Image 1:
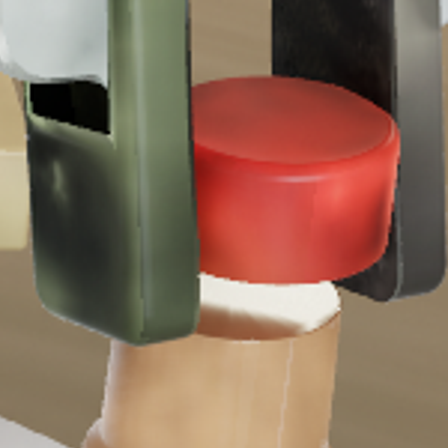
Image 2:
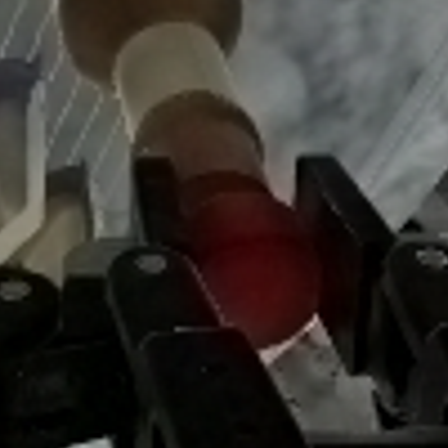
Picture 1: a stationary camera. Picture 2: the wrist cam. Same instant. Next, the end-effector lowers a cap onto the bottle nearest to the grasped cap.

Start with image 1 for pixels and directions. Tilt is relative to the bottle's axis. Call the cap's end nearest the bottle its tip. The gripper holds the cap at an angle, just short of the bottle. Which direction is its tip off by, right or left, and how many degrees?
Right, 2.8 degrees
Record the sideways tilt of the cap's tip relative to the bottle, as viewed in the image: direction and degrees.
Right, 2.8°
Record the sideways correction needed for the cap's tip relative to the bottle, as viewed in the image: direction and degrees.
Left, 2.8°
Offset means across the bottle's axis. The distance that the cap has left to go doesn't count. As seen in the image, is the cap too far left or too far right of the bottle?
Too far right
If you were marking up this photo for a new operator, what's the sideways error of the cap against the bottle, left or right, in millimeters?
Right, 3 mm
